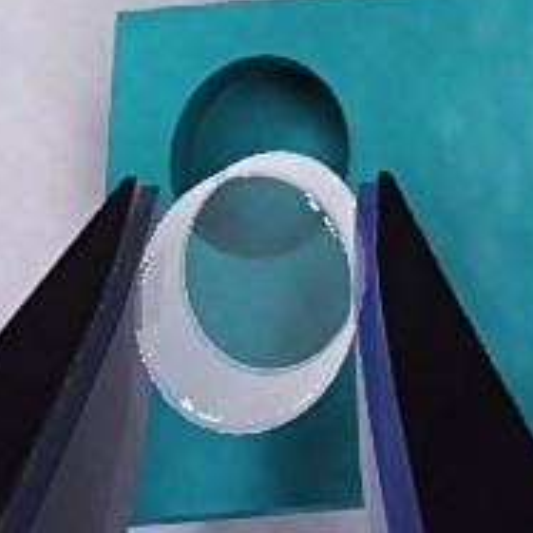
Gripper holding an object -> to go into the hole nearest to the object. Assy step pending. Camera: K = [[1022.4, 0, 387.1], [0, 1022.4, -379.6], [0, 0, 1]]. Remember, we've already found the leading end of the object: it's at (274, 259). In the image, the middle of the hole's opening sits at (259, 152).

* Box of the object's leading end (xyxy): [178, 152, 369, 375]

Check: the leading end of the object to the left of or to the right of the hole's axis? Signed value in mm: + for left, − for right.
-3.9
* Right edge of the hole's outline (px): (349, 152)
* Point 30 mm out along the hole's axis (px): (202, 129)
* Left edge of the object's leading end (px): (178, 260)

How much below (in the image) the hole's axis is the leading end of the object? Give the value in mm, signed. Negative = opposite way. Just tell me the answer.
10.8

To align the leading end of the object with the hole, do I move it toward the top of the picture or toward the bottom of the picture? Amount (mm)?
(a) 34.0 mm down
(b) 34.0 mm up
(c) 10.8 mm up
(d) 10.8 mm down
c
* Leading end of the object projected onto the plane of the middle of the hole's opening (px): (286, 258)
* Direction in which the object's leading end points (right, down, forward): [0.00, 0.44, 0.90]

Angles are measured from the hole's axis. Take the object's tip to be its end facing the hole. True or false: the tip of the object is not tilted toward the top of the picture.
False
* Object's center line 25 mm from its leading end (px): (245, 295)

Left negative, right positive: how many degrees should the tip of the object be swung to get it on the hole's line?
4°

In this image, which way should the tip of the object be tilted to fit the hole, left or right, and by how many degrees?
Right, 4 degrees
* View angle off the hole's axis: 11°

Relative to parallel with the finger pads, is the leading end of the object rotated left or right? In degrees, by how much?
0°
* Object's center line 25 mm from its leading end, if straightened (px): (226, 263)
